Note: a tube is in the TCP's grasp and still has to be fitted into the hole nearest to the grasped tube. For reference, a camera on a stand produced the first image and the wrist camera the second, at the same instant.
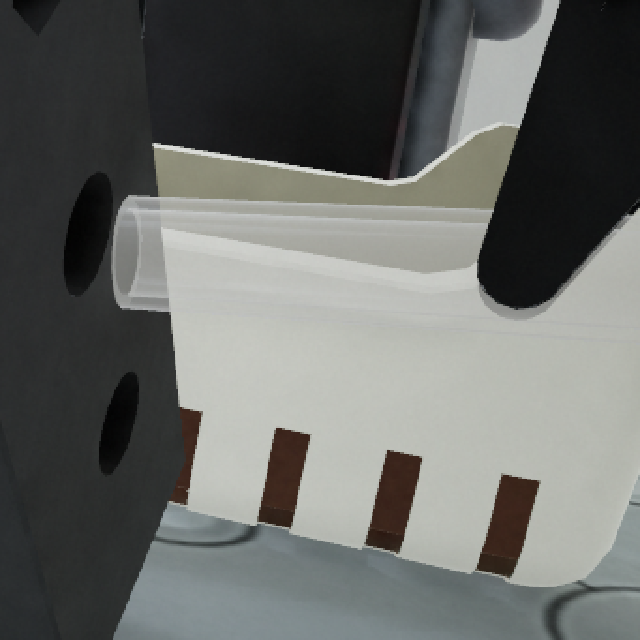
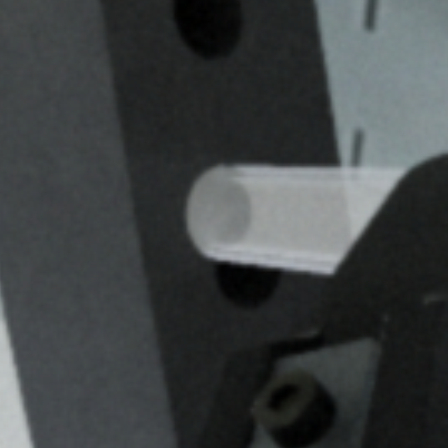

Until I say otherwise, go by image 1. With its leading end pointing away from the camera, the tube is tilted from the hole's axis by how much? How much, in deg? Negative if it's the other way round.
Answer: -2
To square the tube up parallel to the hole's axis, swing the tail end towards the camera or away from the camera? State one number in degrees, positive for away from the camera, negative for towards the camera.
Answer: -2
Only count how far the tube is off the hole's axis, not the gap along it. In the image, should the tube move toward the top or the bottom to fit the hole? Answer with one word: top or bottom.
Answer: top
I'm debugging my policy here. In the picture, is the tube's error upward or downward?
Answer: Downward
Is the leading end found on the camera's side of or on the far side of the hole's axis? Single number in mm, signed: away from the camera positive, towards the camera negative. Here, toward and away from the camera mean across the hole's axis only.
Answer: 9.4
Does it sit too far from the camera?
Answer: Yes.
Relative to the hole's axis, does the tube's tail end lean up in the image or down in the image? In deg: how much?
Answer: up, 9°
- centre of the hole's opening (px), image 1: [88, 234]
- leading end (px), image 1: [127, 252]
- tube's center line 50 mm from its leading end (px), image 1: [608, 278]
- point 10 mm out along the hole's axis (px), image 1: [176, 252]
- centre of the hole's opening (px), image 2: [248, 261]
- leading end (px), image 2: [224, 212]
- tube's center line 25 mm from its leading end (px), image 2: [353, 221]
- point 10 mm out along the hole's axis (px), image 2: [302, 259]
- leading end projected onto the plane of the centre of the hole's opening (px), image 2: [214, 213]
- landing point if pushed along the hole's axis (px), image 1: [112, 249]
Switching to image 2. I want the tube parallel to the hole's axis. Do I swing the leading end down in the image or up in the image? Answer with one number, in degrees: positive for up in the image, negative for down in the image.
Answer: -5
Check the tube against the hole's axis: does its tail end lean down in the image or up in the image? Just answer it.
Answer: down
